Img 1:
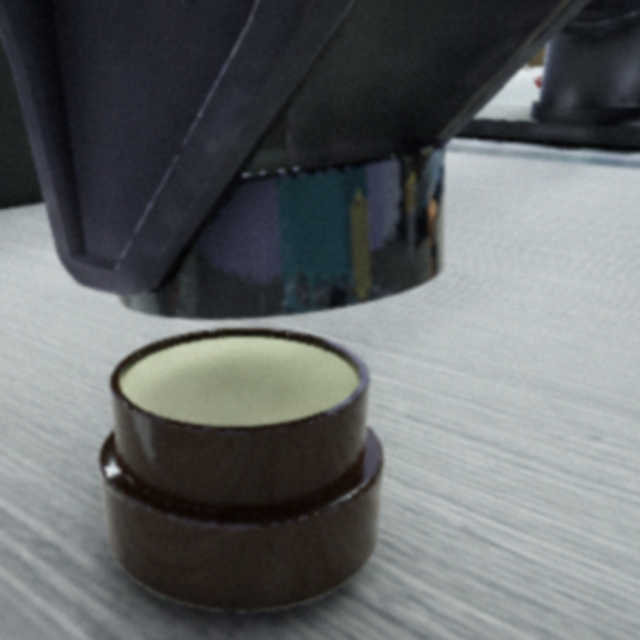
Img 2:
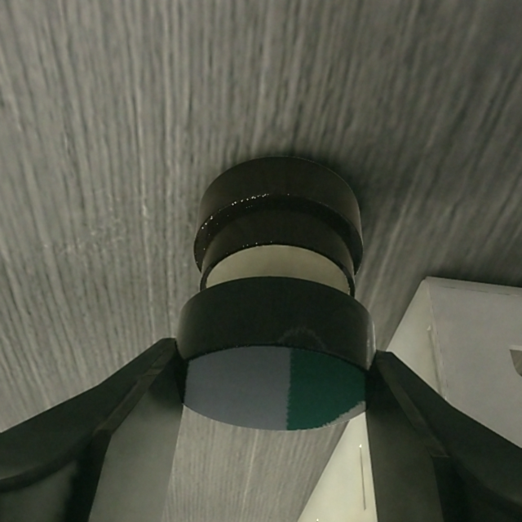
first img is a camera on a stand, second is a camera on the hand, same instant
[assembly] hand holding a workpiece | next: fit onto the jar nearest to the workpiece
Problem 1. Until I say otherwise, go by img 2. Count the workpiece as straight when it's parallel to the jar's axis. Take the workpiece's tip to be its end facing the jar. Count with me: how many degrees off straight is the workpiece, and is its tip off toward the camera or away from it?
7 degrees, toward the camera.

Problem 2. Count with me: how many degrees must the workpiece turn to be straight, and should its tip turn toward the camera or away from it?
7 degrees, away from the camera.

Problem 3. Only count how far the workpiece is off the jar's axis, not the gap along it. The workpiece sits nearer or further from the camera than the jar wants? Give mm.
Nearer, 7.0 mm.
